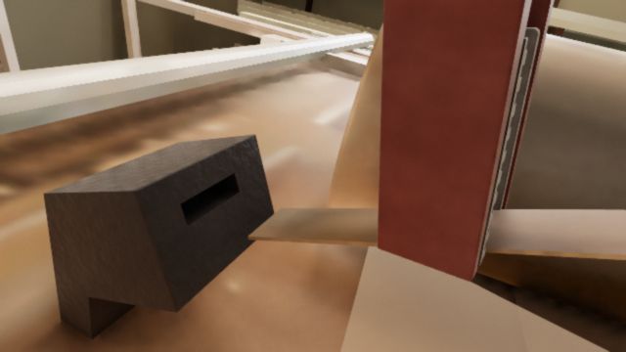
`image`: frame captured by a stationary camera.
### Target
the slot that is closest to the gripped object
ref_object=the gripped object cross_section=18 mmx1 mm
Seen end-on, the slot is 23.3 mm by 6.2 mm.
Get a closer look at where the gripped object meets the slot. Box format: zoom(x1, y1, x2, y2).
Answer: zoom(110, 62, 400, 352)
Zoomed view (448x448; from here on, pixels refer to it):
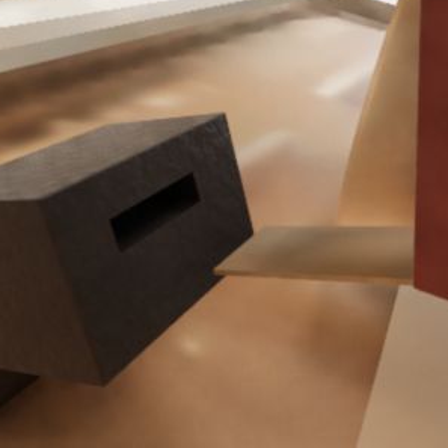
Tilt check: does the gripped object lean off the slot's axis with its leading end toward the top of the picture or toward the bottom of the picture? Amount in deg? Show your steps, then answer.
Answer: Leading end at [241, 248]
30 mm back along its center line: [396, 252]
If it were straight, that would be at [397, 252]
The difference has a component of 0.3 px toward the bottom of the picture
At about 6.28 px/mm, that's 0.3 / 6.28 = 0.0 mm
Its back end leans asin(0.0 / 30) = 0° that way
So: 0°
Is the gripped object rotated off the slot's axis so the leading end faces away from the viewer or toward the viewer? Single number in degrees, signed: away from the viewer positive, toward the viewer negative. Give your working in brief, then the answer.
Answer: If it were straight, the gripped object would be seen about 56° from end-on
It's seen about 56° from end-on
Its back end leans 56 - 56 = 0°
So: 0
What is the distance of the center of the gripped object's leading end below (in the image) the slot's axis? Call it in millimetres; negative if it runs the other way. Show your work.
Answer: Leading end at [241, 248], slot at [159, 209]
Gap along the axis ≈ 12.8 mm
Pushed straight in, it lands at [186, 247]
Its miss has a component of 37.5 px toward the bottom of the picture
Scale that way ≈ 5.32 px/mm
Offset = 37.5 / 5.32 = 7.0 mm
So: 7.0
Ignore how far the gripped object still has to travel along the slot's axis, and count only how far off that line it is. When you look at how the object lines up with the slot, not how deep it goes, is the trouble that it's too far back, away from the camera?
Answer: Yes
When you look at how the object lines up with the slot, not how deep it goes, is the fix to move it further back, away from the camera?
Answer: No
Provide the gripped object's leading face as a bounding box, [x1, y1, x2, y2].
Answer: [213, 225, 265, 274]
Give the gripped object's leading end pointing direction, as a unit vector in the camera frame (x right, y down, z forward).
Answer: [-0.89, 0.03, 0.46]
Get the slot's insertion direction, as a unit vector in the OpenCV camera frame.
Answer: [-0.89, 0.04, 0.45]
